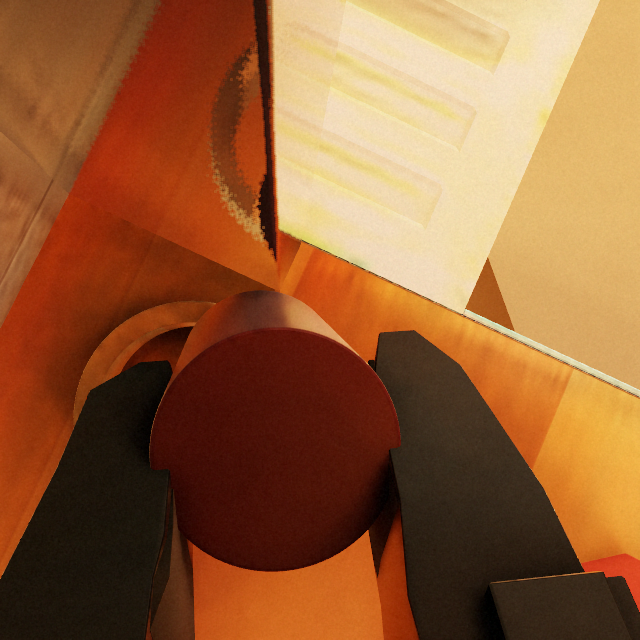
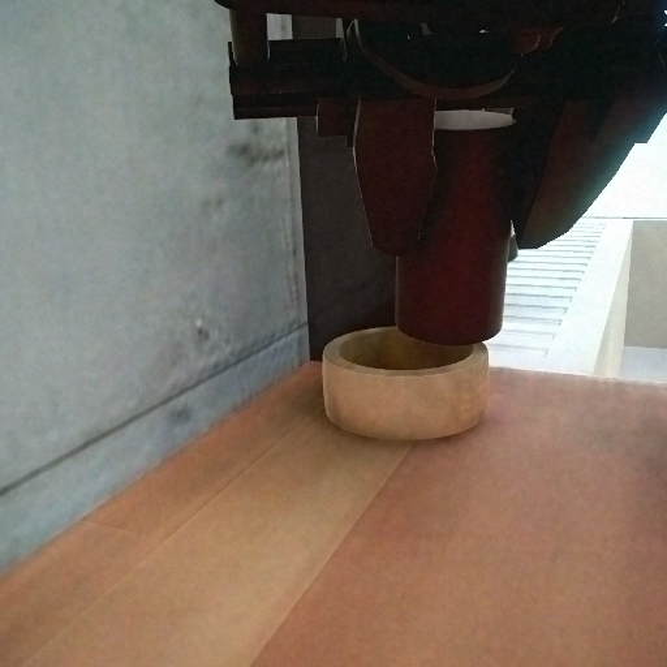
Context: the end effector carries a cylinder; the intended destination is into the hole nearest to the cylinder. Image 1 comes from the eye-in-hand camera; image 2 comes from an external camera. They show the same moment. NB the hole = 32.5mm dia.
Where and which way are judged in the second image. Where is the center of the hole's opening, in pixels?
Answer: (404, 347)
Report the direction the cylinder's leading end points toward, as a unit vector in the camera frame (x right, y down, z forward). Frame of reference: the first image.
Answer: [-0.11, -0.12, 0.99]
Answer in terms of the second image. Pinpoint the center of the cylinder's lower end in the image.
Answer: (448, 322)
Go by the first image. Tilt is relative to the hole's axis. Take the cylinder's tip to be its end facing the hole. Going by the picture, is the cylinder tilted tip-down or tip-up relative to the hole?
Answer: tip-up
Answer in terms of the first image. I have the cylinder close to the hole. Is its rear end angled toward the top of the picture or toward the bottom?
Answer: Bottom
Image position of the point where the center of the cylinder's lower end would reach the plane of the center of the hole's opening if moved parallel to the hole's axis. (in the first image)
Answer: (260, 367)
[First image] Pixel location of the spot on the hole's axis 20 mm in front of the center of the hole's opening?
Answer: (181, 425)
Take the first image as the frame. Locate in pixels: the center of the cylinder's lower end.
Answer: (260, 368)
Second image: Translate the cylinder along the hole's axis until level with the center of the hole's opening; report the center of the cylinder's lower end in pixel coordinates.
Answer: (448, 336)
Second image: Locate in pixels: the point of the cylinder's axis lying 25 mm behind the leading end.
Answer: (452, 229)
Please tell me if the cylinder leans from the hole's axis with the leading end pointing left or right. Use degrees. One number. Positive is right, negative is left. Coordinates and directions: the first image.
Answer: -1
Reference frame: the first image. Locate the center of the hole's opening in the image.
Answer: (190, 415)
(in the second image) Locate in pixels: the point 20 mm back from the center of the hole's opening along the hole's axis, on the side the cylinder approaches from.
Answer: (403, 267)
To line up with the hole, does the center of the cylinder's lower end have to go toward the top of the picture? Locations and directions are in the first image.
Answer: No
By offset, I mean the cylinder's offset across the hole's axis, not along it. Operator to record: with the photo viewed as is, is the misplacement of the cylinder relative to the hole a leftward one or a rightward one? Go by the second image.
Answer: Rightward
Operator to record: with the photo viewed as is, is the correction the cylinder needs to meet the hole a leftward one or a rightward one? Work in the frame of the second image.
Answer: Leftward
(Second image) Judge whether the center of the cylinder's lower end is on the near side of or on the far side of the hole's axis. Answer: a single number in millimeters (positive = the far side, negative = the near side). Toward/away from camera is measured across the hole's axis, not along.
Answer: 9.9
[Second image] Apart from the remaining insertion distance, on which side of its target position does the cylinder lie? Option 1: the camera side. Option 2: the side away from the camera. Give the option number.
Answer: 2
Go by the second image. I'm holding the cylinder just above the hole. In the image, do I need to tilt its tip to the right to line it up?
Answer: Yes
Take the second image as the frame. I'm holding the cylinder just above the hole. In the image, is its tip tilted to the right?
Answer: No
